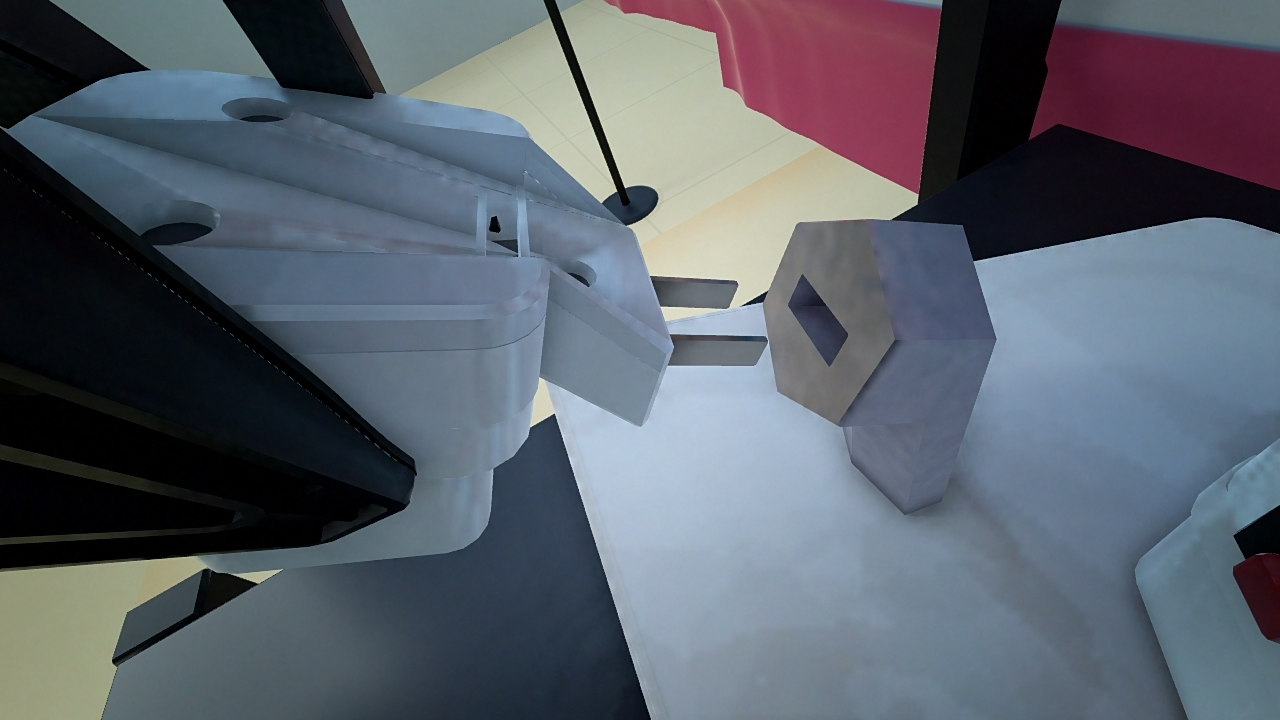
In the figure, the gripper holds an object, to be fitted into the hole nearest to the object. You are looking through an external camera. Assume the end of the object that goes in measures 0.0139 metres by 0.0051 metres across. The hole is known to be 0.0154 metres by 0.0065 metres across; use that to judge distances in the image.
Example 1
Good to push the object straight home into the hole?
No. Twist the object 3° counterclockwise, as seen from its rear end. Then guide it straight in.
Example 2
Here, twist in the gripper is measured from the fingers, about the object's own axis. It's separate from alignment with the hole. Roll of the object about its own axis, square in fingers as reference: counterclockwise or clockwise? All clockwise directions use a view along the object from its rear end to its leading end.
counterclockwise
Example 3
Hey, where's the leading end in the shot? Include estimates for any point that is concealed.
[746, 321]
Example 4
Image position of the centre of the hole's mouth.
[815, 318]
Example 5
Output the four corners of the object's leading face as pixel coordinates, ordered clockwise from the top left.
[737, 279], [769, 341], [756, 366], [726, 304]
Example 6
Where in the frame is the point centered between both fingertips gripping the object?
[386, 327]
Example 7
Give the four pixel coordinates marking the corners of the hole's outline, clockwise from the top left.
[802, 273], [849, 334], [829, 367], [787, 305]
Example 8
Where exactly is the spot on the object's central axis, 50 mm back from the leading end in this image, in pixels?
[379, 310]
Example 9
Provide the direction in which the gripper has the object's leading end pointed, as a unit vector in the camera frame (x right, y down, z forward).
[0.96, 0.00, 0.29]
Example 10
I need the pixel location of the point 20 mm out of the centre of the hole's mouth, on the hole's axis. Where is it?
[696, 317]
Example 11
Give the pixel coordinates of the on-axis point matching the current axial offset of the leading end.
[747, 318]
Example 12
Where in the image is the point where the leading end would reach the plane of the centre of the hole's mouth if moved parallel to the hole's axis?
[814, 321]
